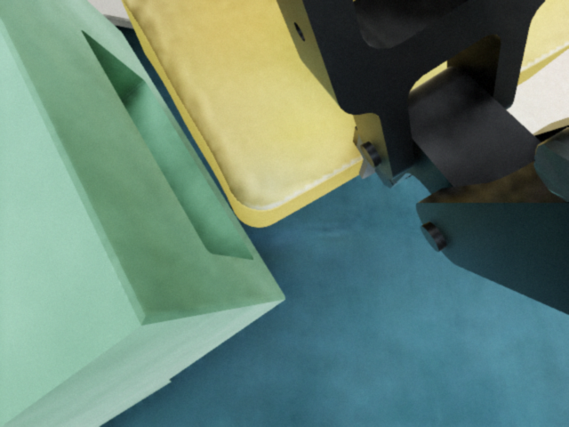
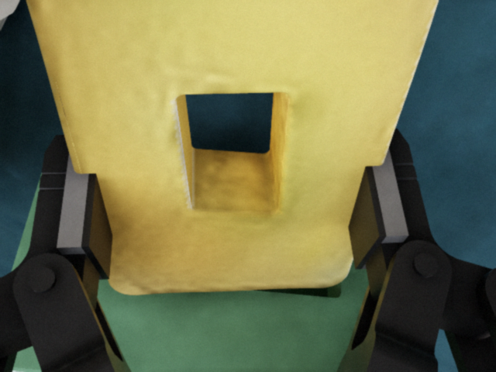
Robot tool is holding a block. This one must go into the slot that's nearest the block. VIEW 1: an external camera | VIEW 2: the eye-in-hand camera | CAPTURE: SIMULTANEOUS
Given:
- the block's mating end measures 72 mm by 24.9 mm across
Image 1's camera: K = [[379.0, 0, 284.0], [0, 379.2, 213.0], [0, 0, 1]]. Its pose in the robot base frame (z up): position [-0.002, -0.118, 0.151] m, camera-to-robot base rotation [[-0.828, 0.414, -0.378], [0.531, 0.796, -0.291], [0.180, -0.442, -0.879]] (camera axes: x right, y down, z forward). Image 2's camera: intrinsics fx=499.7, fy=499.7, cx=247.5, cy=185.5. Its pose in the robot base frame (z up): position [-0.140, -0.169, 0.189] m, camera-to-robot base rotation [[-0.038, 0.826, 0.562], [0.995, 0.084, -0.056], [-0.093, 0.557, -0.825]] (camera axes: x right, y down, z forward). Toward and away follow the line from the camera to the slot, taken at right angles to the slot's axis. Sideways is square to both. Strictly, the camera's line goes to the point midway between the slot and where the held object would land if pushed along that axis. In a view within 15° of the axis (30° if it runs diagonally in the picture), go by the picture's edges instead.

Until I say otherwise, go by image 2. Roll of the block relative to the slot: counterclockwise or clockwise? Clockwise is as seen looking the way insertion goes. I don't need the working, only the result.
counterclockwise
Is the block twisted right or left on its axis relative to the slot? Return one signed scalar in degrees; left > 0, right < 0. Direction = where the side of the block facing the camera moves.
-9.5
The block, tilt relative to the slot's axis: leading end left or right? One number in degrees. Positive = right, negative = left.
-5.8
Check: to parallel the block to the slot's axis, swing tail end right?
no
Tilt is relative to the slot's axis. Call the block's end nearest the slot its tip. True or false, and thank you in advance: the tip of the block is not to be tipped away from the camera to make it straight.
False
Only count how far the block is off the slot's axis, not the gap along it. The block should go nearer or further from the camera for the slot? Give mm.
Further, 8.7 mm.
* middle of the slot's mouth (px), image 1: (169, 147)
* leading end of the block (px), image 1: (182, 116)
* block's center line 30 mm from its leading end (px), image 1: (278, 69)
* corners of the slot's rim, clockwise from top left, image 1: (79, 27), (145, 81), (254, 260), (208, 253)
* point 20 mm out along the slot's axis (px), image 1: (223, 105)
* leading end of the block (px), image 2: (229, 260)
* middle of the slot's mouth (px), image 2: (230, 244)
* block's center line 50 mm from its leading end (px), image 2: (231, 146)
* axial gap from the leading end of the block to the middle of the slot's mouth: 10.1 mm
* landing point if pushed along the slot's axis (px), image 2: (230, 269)
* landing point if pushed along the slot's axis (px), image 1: (153, 139)
